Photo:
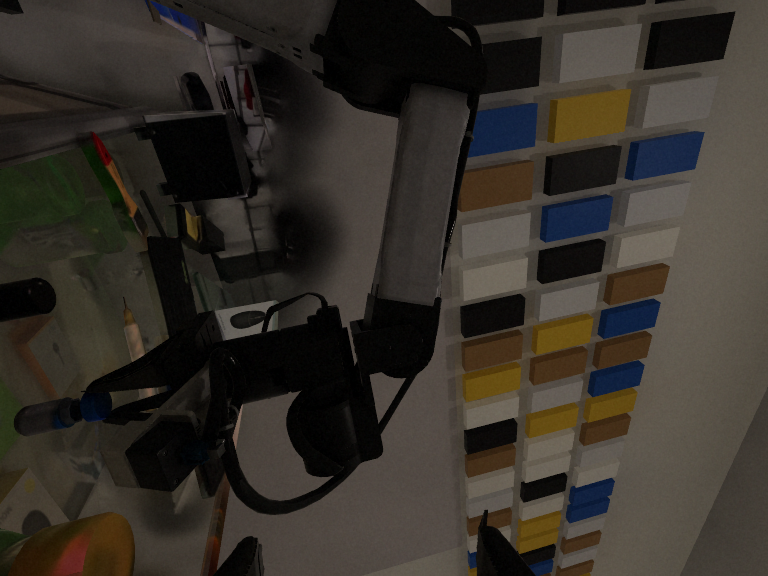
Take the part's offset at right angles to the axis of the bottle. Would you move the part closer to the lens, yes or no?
No
